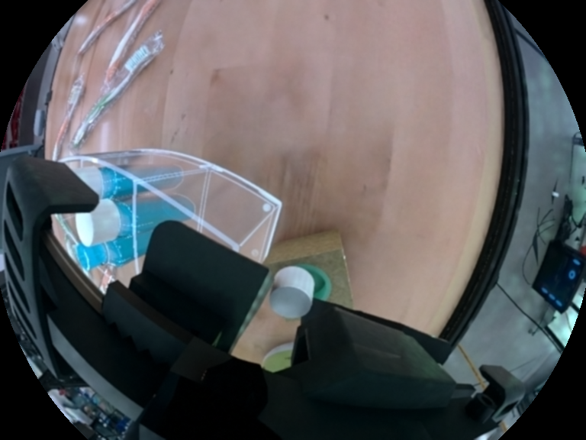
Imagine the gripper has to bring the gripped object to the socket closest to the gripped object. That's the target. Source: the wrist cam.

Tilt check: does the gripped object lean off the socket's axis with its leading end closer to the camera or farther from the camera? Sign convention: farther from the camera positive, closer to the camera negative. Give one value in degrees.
-1

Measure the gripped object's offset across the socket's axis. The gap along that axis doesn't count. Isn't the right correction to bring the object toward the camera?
No

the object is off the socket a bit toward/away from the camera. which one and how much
toward, 8.9 mm

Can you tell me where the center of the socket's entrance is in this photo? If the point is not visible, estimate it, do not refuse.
[303, 287]

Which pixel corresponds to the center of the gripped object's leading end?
[294, 283]

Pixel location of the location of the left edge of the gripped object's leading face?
[274, 279]

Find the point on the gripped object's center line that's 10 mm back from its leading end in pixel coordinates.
[291, 293]

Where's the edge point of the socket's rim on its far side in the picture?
[300, 304]

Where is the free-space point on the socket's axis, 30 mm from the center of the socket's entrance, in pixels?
[298, 319]

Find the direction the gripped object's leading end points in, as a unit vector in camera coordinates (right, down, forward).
[0.12, -0.31, 0.94]

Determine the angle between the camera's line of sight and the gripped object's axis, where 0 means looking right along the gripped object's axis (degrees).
36

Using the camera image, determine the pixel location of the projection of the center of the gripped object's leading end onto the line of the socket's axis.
[302, 297]

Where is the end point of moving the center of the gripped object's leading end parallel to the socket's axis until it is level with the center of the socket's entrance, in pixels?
[296, 274]

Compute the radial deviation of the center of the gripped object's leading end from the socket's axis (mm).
11.0
